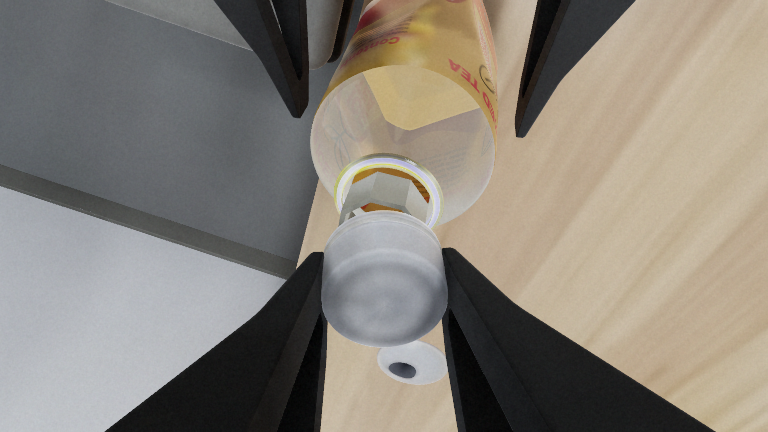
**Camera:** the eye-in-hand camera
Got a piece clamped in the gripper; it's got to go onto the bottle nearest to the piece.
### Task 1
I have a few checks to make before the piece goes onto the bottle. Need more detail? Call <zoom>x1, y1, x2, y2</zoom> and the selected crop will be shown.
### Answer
<zoom>330, 110, 540, 320</zoom>
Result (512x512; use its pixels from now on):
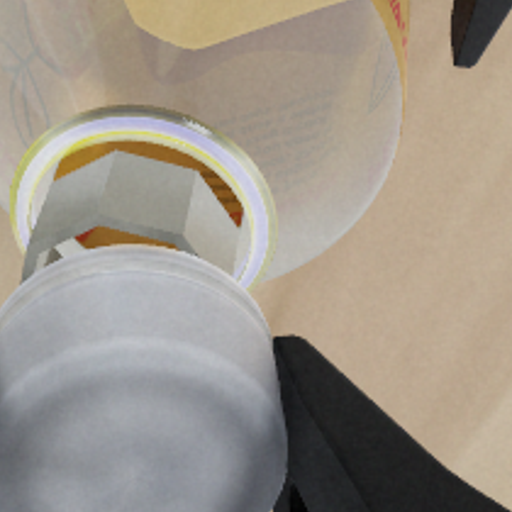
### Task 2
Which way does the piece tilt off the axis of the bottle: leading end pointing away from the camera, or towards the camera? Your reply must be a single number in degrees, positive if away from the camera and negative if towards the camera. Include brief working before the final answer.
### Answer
Leading end at (129, 369)
10 mm back along its center line: (132, 432)
If it were straight, that would be at (112, 439)
The difference has a component of 9.6 px towards the camera
At about 7.26 px/mm, that's 9.6 / 7.26 = 1.3 mm
Its rear end leans asin(1.3 / 10) = 7° that way, so its leading end points away from the camera
Answer: 7
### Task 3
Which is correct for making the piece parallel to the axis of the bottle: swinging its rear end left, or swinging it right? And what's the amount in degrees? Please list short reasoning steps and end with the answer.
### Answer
Leading end at (129, 369)
10 mm back along its center line: (132, 432)
If it were straight, that would be at (112, 439)
The difference has a component of 17.6 px right
At about 10.49 px/mm, that's 17.6 / 10.49 = 1.7 mm
Its rear end leans asin(1.7 / 10) = 10° that way, so its leading end points left
Answer: Left, 10°
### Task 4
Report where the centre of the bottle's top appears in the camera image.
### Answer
(120, 304)
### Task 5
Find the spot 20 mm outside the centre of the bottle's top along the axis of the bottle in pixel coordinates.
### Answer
(85, 436)
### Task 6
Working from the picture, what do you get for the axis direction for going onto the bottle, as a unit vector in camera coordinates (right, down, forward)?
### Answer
[0.16, -0.60, 0.79]
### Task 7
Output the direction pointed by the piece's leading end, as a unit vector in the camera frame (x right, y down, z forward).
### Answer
[-0.03, -0.53, 0.85]
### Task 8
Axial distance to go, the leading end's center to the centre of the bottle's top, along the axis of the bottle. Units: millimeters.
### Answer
9.5 mm
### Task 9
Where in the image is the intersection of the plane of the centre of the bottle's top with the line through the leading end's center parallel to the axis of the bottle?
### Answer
(142, 310)
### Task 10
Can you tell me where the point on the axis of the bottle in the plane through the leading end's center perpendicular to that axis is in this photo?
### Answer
(104, 362)
